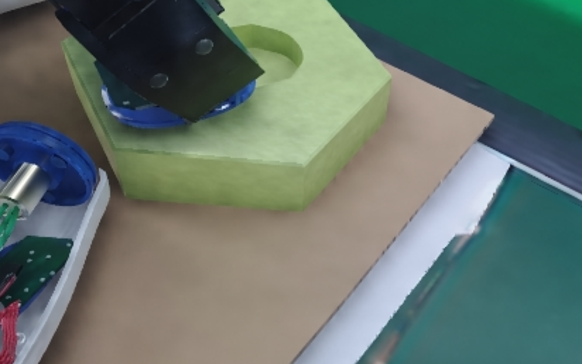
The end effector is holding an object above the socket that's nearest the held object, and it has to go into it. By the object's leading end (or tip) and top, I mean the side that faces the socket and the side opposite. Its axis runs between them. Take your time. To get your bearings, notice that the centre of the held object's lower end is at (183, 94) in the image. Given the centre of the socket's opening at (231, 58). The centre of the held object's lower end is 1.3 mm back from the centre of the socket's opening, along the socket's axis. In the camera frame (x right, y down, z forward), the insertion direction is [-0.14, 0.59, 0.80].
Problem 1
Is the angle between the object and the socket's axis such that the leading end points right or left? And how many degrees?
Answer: 0 degrees
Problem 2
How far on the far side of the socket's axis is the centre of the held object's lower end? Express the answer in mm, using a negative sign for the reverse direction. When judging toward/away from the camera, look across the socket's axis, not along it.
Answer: -19.7
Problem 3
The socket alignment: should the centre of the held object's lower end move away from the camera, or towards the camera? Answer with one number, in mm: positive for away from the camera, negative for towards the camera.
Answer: 19.7
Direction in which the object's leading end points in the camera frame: [-0.13, 0.59, 0.79]
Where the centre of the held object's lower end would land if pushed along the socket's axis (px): (184, 97)
